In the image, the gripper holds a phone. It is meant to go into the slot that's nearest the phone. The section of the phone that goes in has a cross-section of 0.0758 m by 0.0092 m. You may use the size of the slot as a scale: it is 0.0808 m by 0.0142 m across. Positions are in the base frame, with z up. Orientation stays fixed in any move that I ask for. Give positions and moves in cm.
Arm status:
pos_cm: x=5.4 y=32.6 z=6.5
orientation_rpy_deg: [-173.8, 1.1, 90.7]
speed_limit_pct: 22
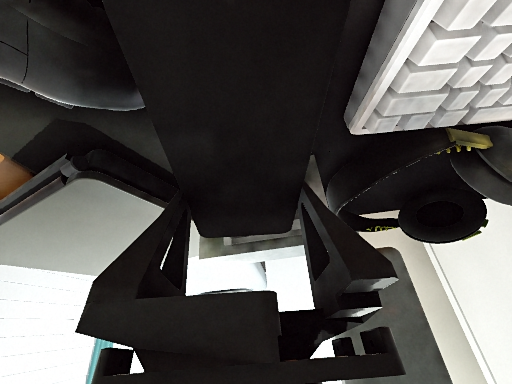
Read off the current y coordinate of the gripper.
32.6
